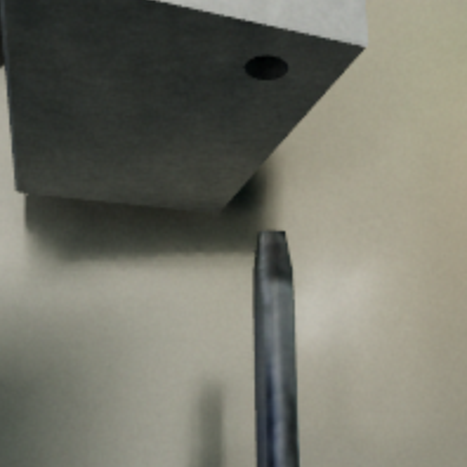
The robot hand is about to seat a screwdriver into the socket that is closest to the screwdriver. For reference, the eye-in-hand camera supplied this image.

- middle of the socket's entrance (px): (266, 68)
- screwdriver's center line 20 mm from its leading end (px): (274, 394)
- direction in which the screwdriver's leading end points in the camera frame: [-0.01, -0.97, 0.23]
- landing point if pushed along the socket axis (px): (269, 58)
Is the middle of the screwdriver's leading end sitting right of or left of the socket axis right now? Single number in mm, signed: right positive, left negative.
+0.4
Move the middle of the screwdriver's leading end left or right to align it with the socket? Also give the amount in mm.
left, 0.4 mm
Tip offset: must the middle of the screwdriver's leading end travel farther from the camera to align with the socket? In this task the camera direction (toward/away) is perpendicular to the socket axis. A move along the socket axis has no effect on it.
yes
